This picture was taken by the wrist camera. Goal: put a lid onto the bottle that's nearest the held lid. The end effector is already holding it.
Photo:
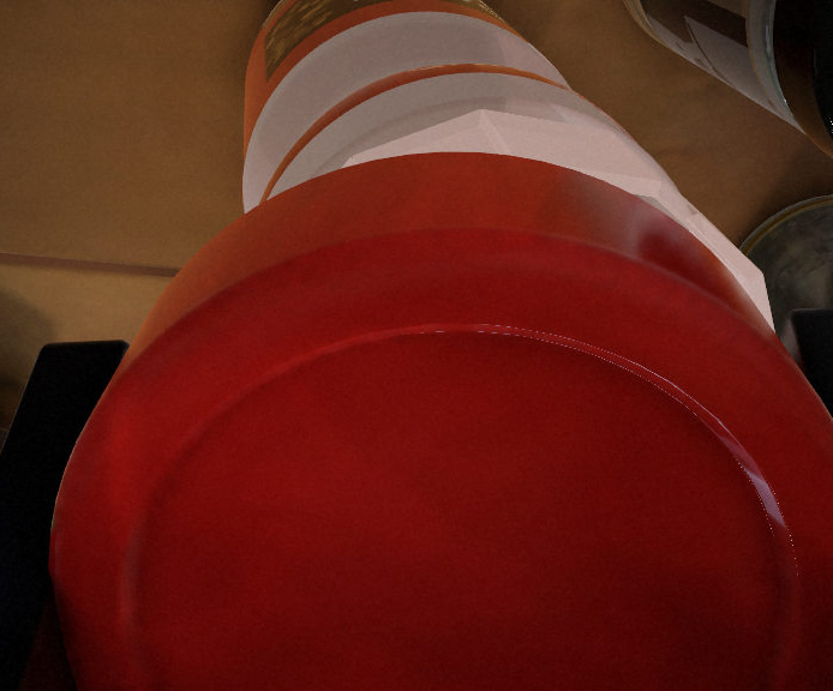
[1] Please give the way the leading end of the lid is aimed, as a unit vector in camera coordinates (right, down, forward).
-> [0.05, -0.41, 0.91]

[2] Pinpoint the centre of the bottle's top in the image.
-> (517, 422)

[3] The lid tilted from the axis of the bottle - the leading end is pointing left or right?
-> Right

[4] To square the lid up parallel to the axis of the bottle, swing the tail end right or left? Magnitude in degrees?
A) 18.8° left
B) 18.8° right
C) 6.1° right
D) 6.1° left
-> C

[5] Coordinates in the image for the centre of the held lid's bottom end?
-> (446, 479)

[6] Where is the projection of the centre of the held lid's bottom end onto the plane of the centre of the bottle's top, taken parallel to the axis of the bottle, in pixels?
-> (433, 425)

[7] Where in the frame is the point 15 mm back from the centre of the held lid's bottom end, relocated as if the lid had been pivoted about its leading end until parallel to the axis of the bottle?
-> (476, 597)

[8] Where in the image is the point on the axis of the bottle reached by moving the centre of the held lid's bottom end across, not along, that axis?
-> (538, 475)

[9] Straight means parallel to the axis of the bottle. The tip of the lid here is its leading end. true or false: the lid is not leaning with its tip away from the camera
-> false

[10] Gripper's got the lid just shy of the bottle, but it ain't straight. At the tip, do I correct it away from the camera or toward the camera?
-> Toward

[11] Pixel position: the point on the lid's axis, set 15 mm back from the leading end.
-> (449, 591)

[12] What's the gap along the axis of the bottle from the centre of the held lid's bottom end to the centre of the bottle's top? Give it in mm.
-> 9 mm
